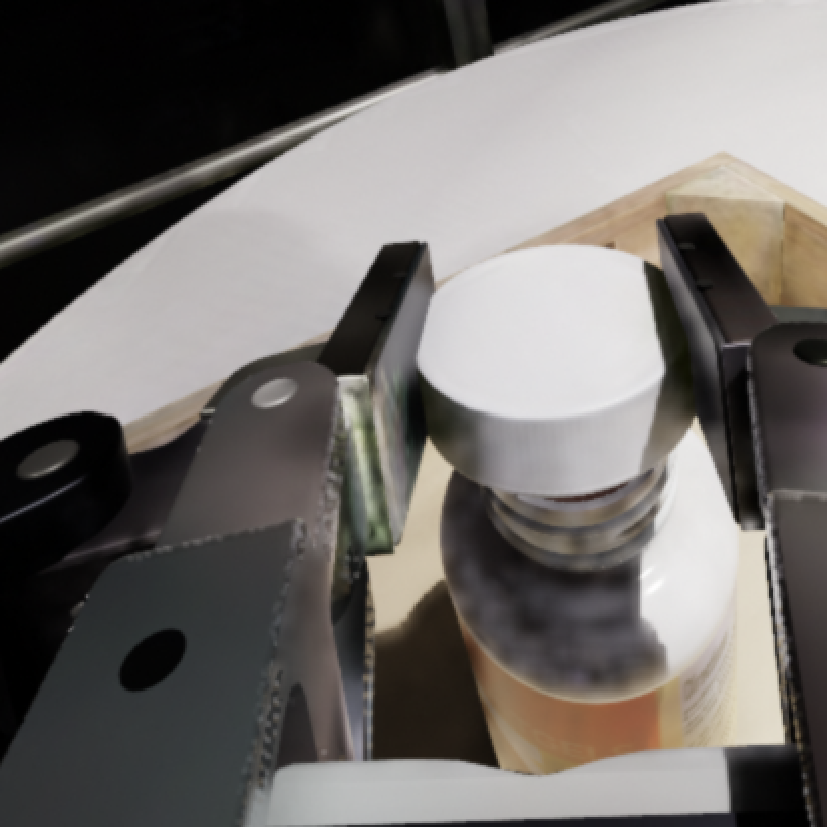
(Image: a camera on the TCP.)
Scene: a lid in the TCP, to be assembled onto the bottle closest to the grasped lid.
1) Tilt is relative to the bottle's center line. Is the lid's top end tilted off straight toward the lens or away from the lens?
Away from the lens, 10 degrees.
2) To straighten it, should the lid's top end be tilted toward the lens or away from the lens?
Toward the lens, 10 degrees.
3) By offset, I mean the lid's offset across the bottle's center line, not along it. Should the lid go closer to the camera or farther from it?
Farther
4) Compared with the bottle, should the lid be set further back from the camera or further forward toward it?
Further back
